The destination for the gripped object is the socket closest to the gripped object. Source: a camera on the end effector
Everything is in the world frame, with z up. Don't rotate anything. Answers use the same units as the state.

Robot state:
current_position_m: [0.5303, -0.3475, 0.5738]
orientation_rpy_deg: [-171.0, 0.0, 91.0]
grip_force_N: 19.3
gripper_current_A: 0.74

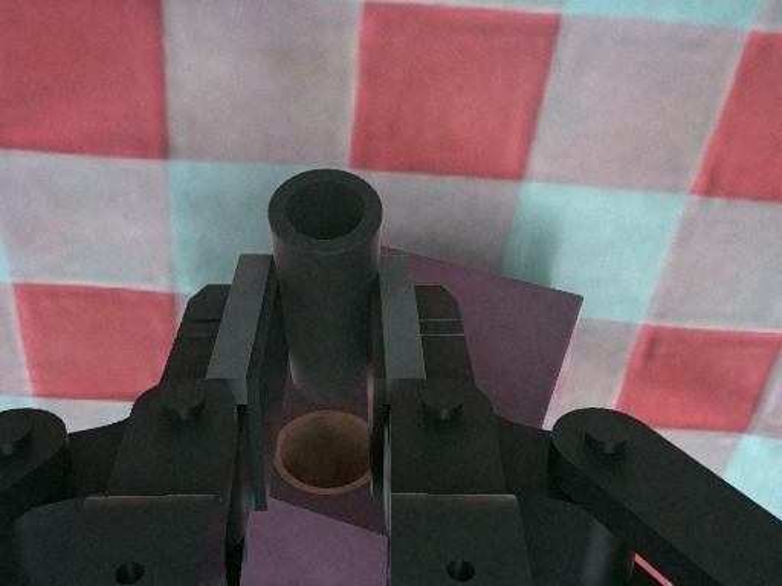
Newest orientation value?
[-171.0, 0.0, 91.0]

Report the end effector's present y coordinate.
-0.3475

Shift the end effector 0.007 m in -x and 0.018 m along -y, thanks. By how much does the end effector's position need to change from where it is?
[-0.0070, -0.0180, 0.0000]
